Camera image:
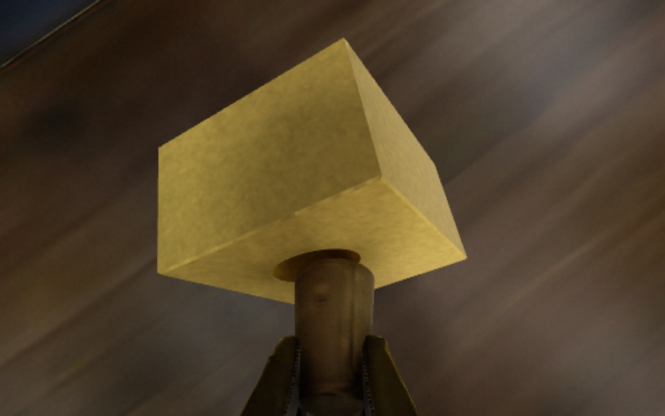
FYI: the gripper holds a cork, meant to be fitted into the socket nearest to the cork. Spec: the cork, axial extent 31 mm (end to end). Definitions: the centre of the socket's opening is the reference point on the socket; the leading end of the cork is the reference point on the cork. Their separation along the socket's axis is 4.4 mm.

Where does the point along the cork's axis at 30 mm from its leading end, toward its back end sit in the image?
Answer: (331, 402)

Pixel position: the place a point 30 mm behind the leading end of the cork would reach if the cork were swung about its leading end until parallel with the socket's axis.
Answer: (358, 405)

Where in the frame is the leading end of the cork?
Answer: (334, 280)

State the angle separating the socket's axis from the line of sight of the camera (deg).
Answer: 71.1 degrees

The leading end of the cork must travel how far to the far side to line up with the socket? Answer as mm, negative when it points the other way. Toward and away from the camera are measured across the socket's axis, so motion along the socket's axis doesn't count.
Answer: 0

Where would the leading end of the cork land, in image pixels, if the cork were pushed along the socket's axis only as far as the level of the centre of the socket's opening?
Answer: (331, 264)

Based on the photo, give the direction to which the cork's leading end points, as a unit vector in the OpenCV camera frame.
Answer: [0.02, -0.75, 0.66]

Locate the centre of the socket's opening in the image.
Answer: (317, 266)

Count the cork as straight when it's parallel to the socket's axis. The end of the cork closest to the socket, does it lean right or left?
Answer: It leans right.

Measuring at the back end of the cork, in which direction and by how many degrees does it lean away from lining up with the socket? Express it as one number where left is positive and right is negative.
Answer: +10.7°

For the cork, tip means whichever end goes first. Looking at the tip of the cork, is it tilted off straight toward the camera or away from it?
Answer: Away

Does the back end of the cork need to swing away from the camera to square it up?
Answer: Yes

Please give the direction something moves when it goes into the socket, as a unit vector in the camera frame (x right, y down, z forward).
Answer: [-0.18, -0.88, 0.44]
